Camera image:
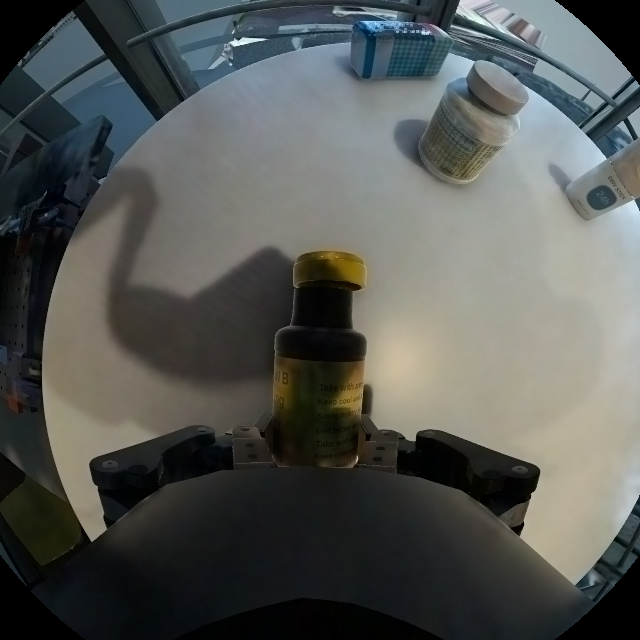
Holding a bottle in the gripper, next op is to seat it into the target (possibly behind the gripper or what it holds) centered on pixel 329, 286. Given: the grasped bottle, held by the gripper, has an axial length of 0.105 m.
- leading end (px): (323, 291)
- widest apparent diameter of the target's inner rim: 64 px
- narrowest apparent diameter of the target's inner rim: 12 px
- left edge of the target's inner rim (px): (297, 285)
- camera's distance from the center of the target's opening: 15.4 cm
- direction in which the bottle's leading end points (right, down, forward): [0.06, -1.00, 0.04]
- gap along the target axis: 3.7 mm
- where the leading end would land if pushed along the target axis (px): (324, 285)
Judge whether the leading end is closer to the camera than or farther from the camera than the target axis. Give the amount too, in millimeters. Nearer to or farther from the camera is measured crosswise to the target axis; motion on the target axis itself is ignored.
Unclear from this view: probably between 13.0 mm closer and 1.0 mm farther. I'd look again from closer, or from another side.
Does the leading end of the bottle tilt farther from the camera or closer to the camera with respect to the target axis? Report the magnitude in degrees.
closer, 1 deg
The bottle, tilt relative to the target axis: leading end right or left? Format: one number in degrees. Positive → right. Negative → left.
1
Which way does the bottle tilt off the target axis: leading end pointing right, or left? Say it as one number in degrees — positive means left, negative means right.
-1
